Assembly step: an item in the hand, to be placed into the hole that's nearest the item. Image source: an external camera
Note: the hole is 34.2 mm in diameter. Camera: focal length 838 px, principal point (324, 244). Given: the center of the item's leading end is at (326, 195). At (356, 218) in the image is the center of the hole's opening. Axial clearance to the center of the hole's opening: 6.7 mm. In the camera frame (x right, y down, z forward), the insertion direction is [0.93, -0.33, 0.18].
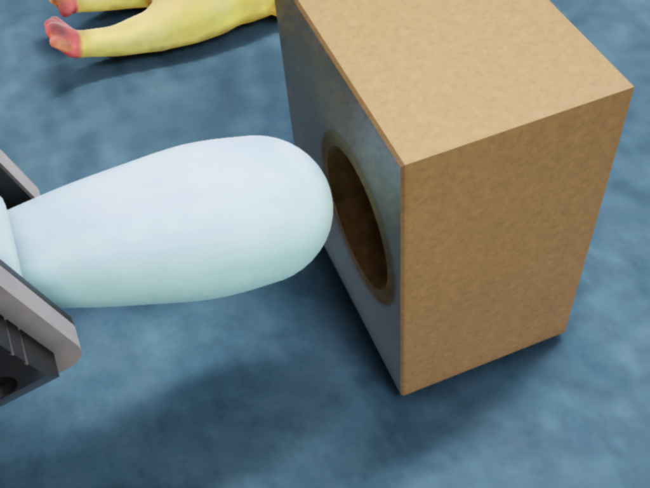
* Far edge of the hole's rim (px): (340, 222)
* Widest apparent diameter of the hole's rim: 152 px
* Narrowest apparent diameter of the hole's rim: 34 px
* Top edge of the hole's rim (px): (331, 146)
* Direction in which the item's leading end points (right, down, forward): [0.91, -0.21, 0.35]
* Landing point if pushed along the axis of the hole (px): (355, 185)
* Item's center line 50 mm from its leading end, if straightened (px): (95, 274)
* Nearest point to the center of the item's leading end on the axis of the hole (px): (328, 228)

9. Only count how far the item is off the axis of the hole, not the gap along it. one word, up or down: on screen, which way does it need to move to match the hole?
down

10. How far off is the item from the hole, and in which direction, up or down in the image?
6.8 mm up

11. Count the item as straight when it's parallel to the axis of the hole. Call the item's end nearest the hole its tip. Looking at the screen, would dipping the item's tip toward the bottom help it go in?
No

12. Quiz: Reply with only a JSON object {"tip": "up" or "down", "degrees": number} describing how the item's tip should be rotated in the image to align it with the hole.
{"tip": "up", "degrees": 6}

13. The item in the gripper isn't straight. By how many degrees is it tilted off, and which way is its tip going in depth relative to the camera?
10°, tip away from the camera

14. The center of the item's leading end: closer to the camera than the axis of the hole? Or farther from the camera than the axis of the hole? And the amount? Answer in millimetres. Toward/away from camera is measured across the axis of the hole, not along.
Closer, 9.7 mm

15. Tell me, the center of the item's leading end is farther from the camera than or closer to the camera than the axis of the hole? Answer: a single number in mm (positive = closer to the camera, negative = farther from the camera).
9.7
